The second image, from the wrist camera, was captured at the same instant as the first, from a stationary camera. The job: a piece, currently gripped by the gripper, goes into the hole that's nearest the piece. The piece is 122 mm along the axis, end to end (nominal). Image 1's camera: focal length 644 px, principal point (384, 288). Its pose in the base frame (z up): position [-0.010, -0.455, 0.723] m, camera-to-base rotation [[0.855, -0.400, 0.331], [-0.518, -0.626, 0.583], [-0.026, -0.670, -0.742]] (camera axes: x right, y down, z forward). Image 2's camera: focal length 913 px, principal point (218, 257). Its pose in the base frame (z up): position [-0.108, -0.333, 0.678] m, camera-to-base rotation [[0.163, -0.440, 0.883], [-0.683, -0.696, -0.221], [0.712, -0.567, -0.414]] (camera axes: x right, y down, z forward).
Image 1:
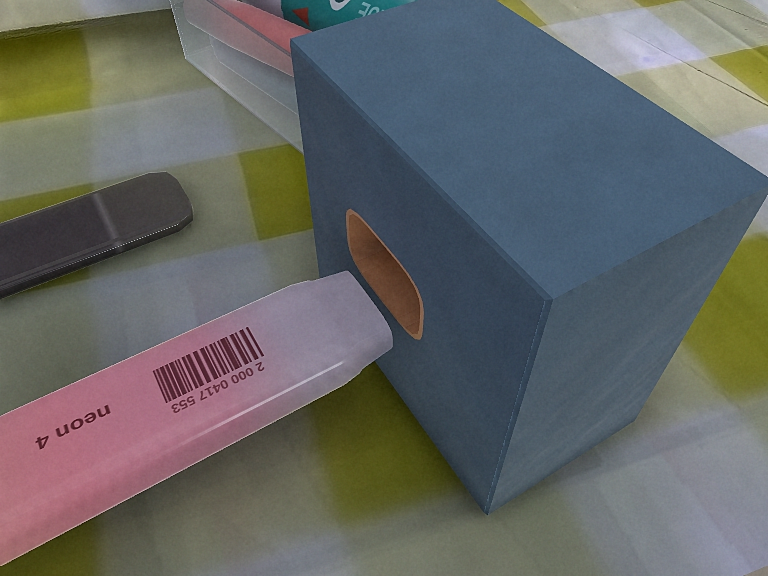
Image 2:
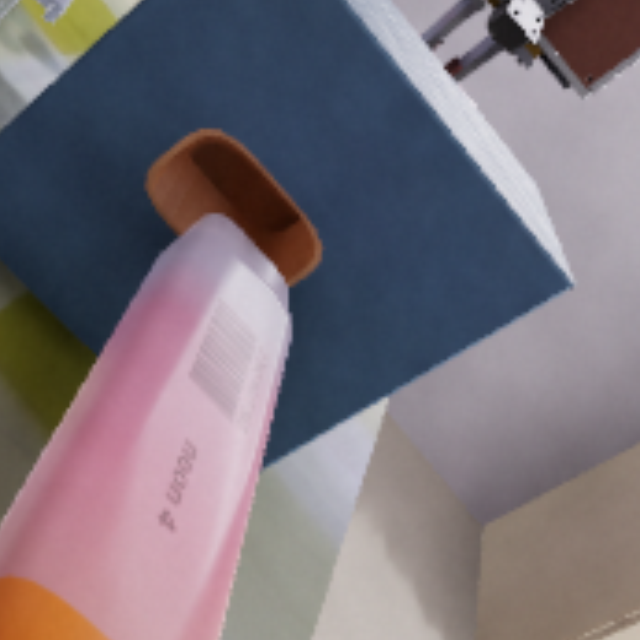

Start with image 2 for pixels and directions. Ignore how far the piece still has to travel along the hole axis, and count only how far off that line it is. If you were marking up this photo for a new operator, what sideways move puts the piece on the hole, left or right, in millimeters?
Left, 3.3 mm
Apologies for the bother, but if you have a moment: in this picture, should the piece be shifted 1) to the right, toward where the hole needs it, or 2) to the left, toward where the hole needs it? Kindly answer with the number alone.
2
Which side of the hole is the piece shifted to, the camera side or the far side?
The far side, 5.0 mm.
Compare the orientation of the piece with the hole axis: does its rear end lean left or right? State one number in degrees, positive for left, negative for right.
2
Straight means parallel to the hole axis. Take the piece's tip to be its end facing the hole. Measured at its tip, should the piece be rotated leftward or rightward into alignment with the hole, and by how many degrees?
Leftward, 2°
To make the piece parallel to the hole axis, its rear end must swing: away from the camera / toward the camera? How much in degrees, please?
1° toward
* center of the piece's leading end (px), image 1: (368, 308)
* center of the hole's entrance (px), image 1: (382, 273)
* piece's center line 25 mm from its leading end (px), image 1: (266, 358)
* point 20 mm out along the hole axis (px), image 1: (304, 309)
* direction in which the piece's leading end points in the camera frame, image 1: [0.86, -0.41, 0.30]
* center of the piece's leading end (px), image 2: (237, 264)
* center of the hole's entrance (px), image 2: (234, 218)
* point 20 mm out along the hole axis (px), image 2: (215, 267)
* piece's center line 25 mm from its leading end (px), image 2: (208, 338)
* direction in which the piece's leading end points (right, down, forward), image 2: [0.20, -0.45, 0.87]
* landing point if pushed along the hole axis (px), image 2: (243, 247)
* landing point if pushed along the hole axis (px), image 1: (394, 295)
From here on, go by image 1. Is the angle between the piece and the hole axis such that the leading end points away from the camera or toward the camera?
toward
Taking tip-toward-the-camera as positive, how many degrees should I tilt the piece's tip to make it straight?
-2 degrees
